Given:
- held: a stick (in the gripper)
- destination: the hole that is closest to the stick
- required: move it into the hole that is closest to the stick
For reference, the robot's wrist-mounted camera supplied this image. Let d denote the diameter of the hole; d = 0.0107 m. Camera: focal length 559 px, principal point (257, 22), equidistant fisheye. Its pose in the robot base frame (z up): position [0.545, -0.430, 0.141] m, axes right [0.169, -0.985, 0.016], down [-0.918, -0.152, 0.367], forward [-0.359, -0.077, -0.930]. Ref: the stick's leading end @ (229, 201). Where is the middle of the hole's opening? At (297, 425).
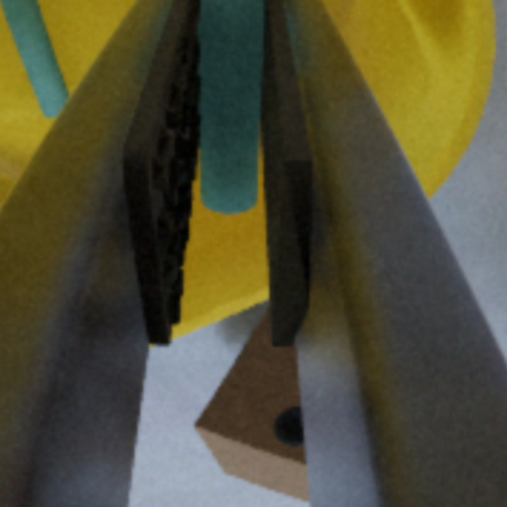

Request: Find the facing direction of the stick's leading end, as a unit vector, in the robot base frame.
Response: [-0.97, -0.14, 0.19]
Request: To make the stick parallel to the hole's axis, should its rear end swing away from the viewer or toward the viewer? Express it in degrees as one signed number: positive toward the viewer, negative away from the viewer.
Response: 9
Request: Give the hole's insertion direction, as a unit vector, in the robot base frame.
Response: [-0.93, -0.36, 0.00]
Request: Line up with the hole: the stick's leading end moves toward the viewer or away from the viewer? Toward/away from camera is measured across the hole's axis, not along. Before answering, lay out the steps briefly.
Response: Leading end at (229, 201), hole at (297, 425)
Gap along the axis ≈ 90.8 mm
Pushed straight in, it lands at (305, 439)
Its miss has a component of 15.2 px toward the viewer
Scale that way ≈ 3.0 px/mm
Offset = 15.2 / 3.0 = 5.1 mm
Final answer: Away
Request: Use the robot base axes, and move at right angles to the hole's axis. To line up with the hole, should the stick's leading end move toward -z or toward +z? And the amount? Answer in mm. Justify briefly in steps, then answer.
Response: Move to the right ≈ -1.0 mm, along [0.35, -0.91, -0.21]
Move away from the viewer ≈ 5.1 mm, along [-0.08, 0.20, -0.98]
z: -1.0 × -0.21 + 5.1 × -0.98 = -4.8 mm
Final answer: 4.8 mm -z
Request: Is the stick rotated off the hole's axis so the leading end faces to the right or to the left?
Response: Left
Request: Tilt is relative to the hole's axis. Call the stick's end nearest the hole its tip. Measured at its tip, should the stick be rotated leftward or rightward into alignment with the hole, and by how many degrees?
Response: Rightward, 15°
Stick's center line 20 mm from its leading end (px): (229, 85)
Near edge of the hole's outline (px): (302, 441)
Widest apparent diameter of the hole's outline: 39 px
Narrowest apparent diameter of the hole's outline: 31 px
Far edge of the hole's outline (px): (292, 411)
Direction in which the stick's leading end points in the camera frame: [-0.02, 0.98, 0.18]
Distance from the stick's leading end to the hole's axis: 5.2 mm
